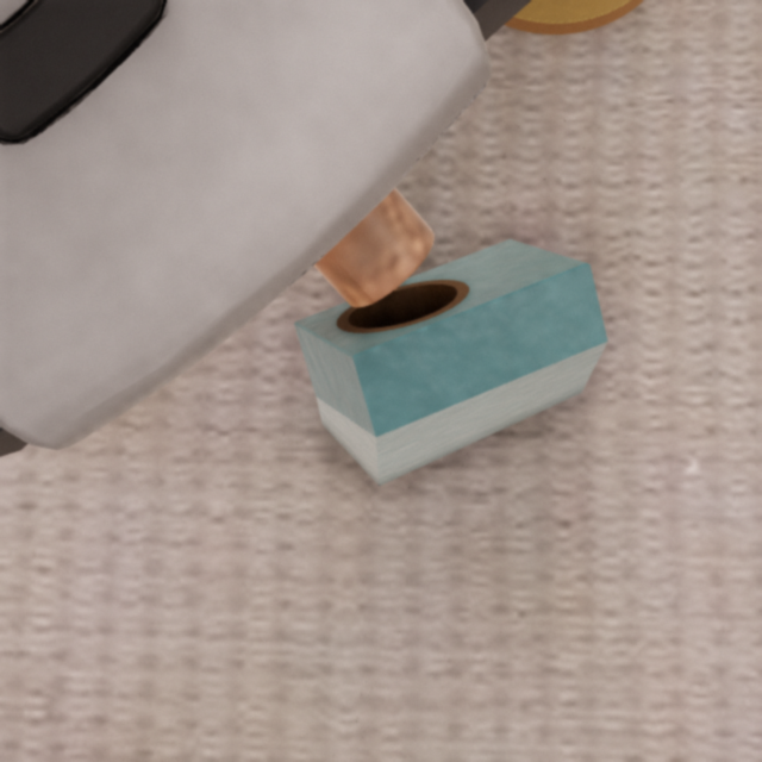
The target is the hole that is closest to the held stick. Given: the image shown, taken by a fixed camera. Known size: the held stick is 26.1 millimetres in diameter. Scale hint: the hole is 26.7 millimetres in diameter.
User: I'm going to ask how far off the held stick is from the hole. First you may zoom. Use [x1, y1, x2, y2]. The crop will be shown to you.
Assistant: [310, 190, 500, 380]
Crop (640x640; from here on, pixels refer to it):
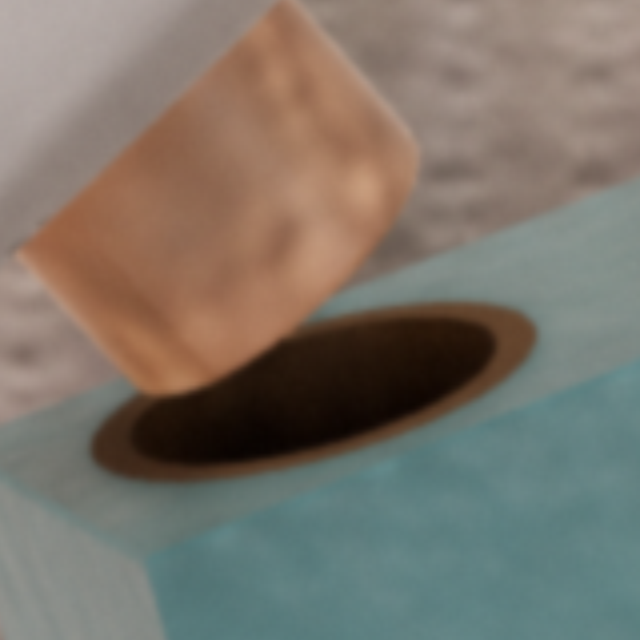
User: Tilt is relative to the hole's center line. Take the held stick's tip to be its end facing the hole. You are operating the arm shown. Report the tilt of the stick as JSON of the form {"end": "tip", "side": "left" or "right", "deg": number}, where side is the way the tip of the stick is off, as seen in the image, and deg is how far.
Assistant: {"end": "tip", "side": "right", "deg": 25}
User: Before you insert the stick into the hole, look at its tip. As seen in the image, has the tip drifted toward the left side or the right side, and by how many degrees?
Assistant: The right side, 25 degrees
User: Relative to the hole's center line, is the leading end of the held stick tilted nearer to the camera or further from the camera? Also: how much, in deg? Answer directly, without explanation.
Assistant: further, 4°
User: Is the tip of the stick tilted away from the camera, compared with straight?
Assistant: Yes
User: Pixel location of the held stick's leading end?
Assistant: (279, 267)
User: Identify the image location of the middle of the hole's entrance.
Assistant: (312, 389)
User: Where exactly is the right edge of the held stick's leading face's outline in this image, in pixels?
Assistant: (424, 149)
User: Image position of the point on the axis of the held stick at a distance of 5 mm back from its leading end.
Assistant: (233, 216)
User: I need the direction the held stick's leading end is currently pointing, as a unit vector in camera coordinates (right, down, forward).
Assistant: [0.64, 0.68, 0.35]
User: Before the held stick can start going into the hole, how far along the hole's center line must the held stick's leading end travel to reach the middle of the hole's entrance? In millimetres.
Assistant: 9.1 mm
